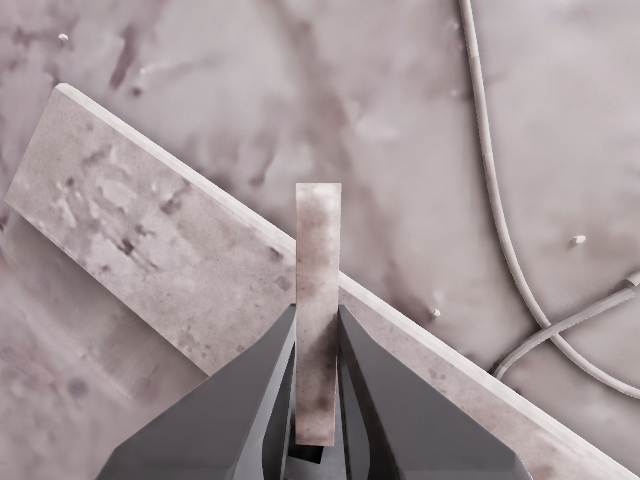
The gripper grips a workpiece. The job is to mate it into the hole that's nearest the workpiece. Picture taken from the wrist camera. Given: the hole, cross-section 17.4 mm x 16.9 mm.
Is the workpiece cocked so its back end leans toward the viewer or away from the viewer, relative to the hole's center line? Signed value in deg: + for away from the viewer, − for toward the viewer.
-4
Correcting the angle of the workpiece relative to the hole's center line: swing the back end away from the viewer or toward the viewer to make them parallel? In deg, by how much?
4° away
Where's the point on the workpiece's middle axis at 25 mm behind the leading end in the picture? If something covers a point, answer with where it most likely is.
x=316, y=379
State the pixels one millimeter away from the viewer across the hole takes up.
1.9
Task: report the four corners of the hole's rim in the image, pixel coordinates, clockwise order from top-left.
x=290, y=424, x=326, y=433, x=320, y=464, x=279, y=453
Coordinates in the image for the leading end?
x=315, y=430
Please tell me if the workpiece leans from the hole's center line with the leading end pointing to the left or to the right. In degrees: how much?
5° right
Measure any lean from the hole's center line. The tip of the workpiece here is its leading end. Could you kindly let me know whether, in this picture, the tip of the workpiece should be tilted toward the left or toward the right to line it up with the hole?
The tip should be tilted toward the left.
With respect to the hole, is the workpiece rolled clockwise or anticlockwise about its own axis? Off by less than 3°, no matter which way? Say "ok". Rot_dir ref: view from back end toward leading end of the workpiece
Anticlockwise
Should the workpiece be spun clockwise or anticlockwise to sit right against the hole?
clockwise
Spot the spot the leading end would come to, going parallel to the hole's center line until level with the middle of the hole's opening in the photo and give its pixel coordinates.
x=313, y=443
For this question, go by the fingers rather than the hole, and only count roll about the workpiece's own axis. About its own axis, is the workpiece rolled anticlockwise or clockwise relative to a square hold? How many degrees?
2° clockwise
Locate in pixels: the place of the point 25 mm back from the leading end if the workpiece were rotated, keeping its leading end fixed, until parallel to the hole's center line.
x=321, y=377
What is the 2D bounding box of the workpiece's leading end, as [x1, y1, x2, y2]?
[295, 415, 334, 447]
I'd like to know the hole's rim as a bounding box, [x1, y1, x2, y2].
[279, 424, 326, 464]
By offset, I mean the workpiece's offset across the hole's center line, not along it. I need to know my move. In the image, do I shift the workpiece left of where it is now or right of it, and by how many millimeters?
Left of it, 4 mm
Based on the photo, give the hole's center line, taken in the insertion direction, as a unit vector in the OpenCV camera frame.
[-0.11, 0.99, 0.10]
